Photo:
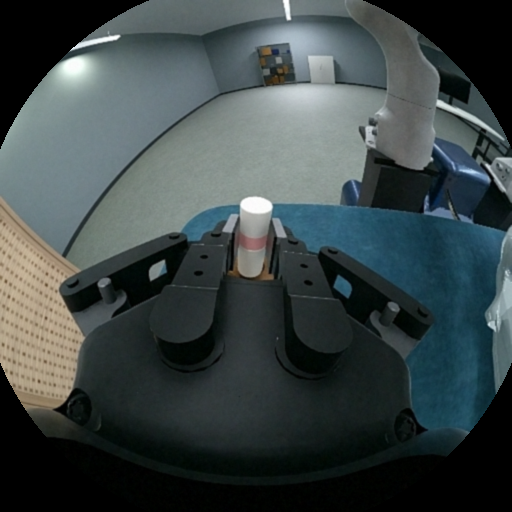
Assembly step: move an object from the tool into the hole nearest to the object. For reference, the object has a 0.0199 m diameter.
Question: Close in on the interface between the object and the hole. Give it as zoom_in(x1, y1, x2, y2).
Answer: zoom_in(160, 160, 290, 290)
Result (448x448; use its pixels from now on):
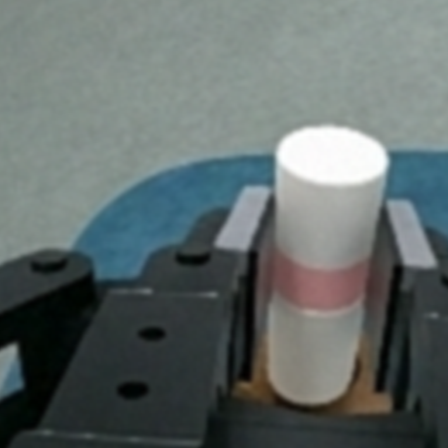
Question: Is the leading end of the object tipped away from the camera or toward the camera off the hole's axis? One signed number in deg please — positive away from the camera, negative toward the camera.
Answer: 10
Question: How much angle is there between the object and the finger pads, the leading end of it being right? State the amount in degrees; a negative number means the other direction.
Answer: 0
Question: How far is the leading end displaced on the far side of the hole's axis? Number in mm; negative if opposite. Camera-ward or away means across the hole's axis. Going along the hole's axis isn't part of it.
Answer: -8
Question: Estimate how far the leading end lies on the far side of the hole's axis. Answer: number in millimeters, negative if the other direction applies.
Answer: -8
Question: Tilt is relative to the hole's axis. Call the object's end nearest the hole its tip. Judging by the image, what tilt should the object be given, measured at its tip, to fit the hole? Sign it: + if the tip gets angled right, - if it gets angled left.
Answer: 6°
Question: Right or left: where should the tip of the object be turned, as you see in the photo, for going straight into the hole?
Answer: right
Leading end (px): (309, 372)
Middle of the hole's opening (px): (314, 367)
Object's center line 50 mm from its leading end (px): (328, 198)
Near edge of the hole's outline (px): (315, 399)
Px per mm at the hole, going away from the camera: 2.6
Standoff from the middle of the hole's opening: 5 mm
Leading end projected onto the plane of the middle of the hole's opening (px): (310, 387)
